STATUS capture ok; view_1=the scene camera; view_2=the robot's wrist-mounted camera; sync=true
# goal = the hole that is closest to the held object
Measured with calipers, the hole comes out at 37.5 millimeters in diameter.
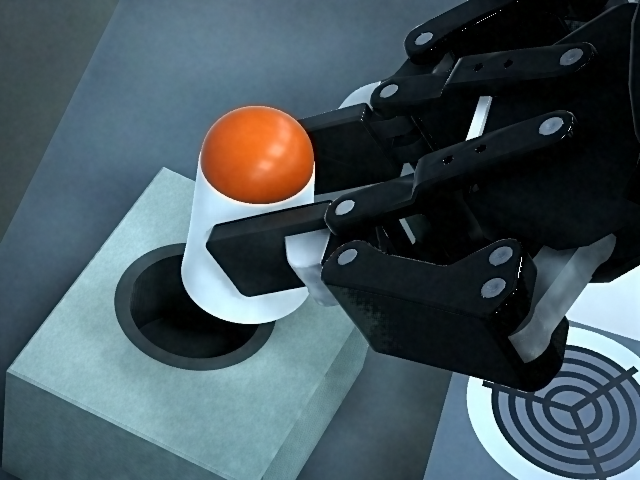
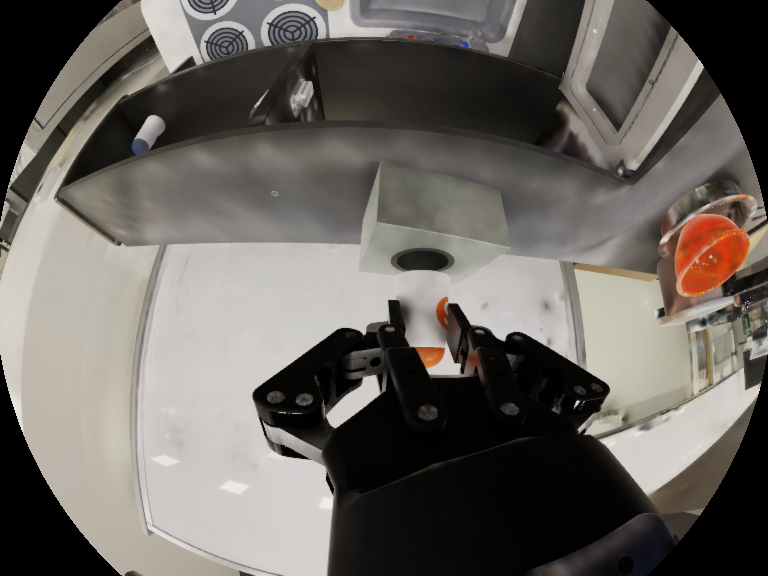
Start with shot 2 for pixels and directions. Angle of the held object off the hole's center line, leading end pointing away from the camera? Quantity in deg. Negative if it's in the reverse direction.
-4
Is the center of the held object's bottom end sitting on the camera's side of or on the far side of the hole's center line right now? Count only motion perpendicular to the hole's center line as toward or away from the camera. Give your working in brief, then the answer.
Shot 2: leading end at (422, 278), hole at (422, 262)
Shot 1: leading end at (247, 272), hole at (195, 305)
Let g be the gap along the axis, d the offset away from shot 2's camera, and s the offset to the right in shot 2
s ≈ -0.4 mm
In shot 2 it looks 10.8 mm out along the axis: 0.91 g + 0.4 d = 10.8
In shot 1 it looks 12.6 mm across the axis (right is positive): -1.0 d = 12.6
Solving: g = 17.4 mm, d = -12.6 mm
Answer: camera's side
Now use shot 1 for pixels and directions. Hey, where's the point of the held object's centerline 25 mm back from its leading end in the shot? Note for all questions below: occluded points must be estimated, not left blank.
(252, 212)
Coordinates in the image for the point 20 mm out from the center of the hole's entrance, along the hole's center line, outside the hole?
(203, 260)
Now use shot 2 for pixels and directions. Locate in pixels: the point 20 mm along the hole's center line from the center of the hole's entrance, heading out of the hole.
(422, 288)
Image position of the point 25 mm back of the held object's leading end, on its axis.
(421, 317)
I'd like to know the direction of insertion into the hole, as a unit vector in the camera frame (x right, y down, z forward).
[0.04, -0.95, 0.31]
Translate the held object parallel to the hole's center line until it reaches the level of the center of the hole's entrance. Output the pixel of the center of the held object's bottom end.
(422, 254)
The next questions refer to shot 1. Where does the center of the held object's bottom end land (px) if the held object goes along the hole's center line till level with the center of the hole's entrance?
(240, 311)
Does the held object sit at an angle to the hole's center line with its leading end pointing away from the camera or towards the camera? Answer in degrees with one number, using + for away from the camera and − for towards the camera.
0
